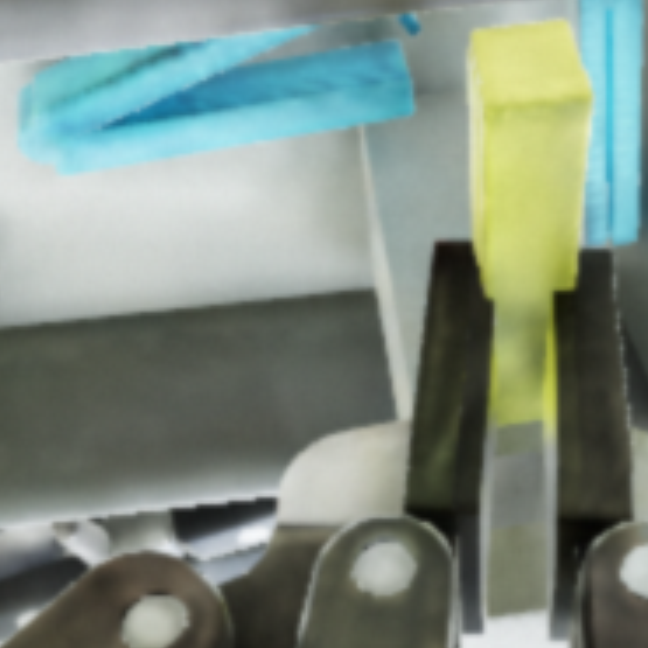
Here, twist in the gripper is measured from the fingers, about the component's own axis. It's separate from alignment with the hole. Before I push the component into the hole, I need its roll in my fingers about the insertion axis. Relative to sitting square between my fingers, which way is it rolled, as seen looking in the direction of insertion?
Counterclockwise

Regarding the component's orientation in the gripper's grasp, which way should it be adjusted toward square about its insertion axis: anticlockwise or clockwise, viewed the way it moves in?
Clockwise

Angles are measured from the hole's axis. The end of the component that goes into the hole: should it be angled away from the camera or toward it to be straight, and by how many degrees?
Toward the camera, 6°

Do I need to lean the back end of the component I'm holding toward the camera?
No.

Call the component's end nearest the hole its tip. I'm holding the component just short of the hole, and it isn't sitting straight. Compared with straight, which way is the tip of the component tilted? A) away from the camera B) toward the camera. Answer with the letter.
A

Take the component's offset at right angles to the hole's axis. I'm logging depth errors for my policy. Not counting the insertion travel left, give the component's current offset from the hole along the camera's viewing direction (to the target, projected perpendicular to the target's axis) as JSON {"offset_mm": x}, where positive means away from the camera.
{"offset_mm": 7.0}

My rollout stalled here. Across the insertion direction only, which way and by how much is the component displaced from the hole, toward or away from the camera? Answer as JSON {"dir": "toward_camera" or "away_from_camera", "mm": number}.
{"dir": "away_from_camera", "mm": 7.0}
